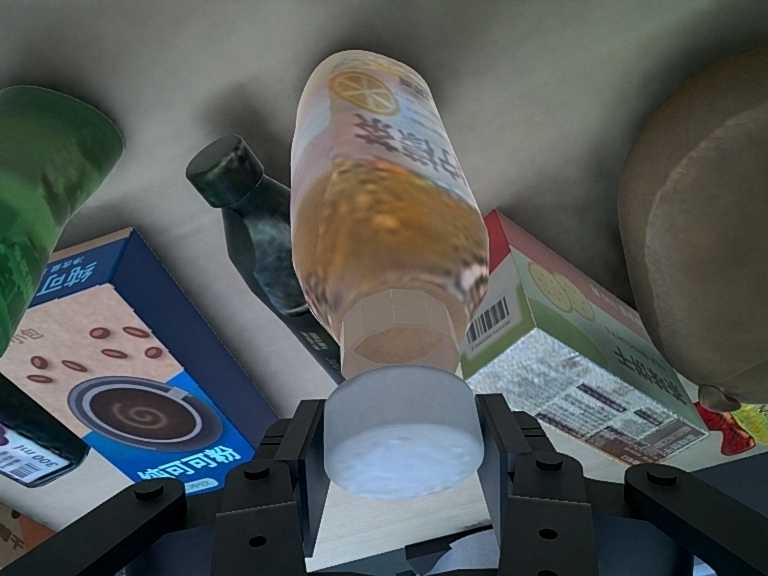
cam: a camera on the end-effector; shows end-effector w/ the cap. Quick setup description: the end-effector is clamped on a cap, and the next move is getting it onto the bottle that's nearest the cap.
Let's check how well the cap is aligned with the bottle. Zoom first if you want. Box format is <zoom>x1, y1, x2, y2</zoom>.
<zoom>280, 250, 520, 490</zoom>
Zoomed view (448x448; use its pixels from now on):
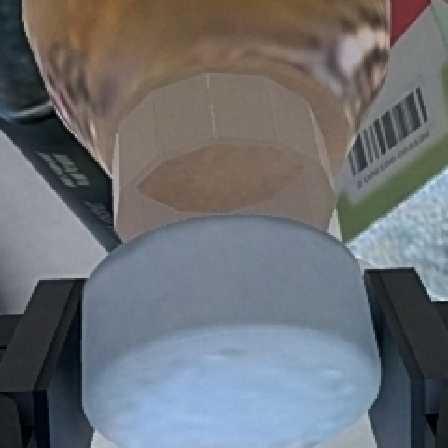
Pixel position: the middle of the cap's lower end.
(222, 292)
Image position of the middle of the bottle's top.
(226, 215)
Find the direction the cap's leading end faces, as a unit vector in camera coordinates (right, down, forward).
[-0.07, -0.73, 0.68]
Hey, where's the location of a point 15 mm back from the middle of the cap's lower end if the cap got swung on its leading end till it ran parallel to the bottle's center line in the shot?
(232, 387)
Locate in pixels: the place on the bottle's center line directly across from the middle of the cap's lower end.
(235, 291)
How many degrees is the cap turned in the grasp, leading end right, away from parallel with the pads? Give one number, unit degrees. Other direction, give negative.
-4
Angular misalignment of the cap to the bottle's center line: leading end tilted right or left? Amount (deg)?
0°
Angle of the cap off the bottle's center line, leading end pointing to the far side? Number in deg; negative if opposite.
-6
